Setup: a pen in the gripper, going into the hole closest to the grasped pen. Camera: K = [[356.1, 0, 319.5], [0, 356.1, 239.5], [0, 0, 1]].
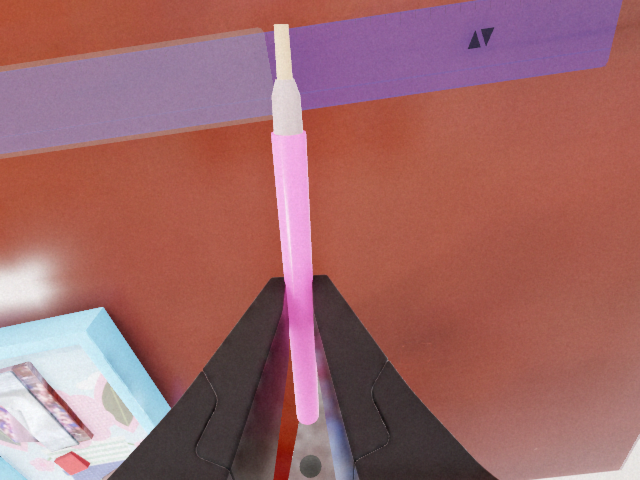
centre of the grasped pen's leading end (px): (307, 414)
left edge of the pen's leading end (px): (296, 415)
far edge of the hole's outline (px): (310, 454)
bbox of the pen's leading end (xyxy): [296, 404, 319, 424]
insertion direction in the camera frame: [0.01, 0.87, 0.49]
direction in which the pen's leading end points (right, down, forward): [0.03, 0.88, 0.47]
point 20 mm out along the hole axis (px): (309, 433)
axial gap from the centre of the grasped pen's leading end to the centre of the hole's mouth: 34 mm
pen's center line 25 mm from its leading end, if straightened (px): (305, 359)
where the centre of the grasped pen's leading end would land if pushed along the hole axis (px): (310, 473)
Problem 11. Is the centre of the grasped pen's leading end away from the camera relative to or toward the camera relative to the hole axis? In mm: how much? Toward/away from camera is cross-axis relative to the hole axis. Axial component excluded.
3 mm toward
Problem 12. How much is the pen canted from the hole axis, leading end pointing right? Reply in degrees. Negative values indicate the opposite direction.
+1
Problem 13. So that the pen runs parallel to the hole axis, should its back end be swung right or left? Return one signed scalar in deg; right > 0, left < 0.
+1
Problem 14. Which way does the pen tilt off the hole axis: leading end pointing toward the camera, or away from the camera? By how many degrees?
1 deg toward
